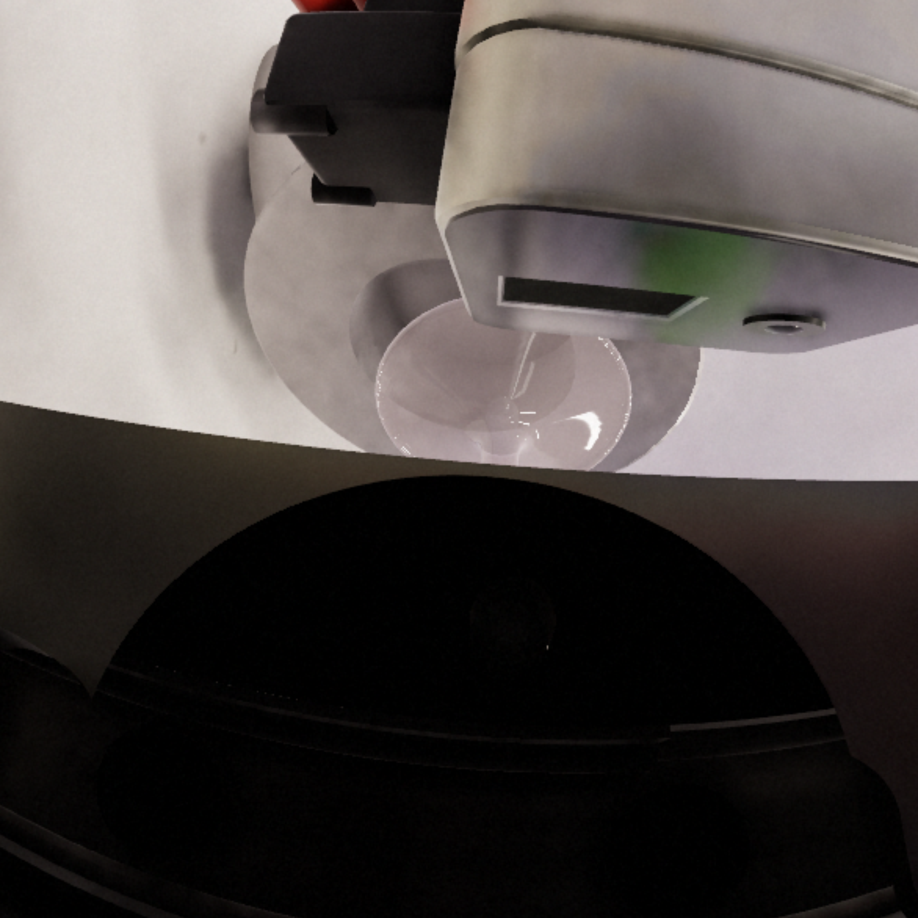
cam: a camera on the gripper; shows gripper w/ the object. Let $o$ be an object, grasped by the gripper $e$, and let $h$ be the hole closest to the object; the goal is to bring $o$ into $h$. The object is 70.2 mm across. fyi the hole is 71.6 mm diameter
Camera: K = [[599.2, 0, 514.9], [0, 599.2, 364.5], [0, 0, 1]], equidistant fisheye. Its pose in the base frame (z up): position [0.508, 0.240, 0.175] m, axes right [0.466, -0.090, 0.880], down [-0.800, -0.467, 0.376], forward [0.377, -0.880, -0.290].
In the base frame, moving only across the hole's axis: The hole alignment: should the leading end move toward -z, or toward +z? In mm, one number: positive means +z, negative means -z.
-16
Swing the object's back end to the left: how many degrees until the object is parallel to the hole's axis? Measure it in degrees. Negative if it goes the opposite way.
6
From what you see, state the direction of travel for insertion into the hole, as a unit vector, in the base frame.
[0.90, -0.31, -0.32]
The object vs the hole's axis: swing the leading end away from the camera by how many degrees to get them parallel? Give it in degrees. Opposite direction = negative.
-9
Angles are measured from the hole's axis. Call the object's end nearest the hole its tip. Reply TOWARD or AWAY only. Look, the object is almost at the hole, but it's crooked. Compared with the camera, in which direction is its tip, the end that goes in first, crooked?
AWAY
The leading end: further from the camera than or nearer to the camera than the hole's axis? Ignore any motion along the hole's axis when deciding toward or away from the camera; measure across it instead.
nearer
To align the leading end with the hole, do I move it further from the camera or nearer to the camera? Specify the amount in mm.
further, 8 mm
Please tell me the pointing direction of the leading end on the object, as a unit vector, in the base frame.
[0.79, -0.42, -0.44]
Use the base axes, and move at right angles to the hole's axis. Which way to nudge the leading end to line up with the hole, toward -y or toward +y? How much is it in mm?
-y, 3 mm
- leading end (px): (503, 401)
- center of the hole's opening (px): (458, 356)
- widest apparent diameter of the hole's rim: 234 px
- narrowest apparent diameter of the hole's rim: 163 px
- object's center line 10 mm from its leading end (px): (501, 426)
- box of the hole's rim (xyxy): [348, 258, 576, 431]
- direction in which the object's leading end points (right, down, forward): [0.02, -0.60, 0.80]
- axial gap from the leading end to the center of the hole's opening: 19 mm
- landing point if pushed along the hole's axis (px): (514, 354)
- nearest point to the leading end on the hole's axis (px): (443, 402)
